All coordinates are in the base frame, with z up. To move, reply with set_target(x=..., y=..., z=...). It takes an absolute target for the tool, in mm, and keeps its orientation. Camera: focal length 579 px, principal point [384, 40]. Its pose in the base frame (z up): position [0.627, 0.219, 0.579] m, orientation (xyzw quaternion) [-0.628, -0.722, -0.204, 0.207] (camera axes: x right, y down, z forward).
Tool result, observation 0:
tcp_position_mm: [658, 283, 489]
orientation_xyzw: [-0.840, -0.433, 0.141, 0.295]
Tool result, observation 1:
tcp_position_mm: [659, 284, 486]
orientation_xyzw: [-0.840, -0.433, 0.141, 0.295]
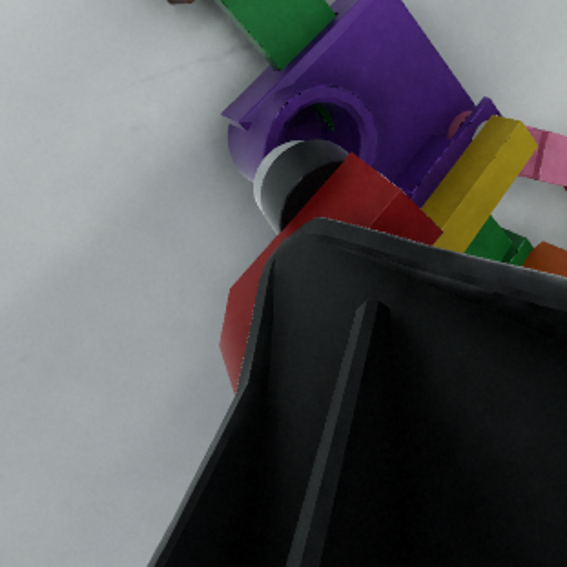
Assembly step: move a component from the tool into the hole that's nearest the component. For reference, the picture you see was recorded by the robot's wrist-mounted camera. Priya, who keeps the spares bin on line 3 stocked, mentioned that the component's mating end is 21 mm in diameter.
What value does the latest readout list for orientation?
[-0.840, -0.433, 0.141, 0.295]
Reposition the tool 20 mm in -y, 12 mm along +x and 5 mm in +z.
set_target(x=671, y=264, z=491)
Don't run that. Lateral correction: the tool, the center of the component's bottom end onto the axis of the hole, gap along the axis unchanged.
set_target(x=652, y=294, z=486)
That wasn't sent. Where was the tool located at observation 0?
[658, 283, 489]
